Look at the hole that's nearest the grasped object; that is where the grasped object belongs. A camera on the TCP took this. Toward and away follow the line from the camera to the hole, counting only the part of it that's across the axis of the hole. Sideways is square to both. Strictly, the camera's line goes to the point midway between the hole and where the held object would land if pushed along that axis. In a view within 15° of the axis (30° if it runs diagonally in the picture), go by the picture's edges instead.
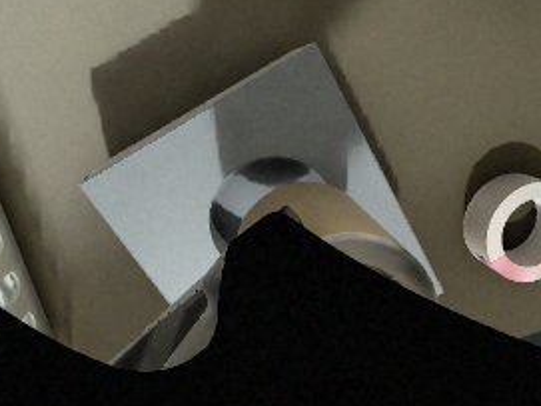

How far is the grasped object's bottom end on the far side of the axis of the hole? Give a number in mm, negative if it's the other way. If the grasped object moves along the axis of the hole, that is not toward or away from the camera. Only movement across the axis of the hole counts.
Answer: 5.6
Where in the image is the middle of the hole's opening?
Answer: (273, 219)
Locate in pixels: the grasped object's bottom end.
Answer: (304, 248)
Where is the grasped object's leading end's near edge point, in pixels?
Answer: (275, 189)
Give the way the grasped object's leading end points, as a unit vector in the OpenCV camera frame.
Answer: [-0.15, -0.21, 0.97]
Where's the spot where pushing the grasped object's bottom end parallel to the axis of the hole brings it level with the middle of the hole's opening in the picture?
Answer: (292, 227)
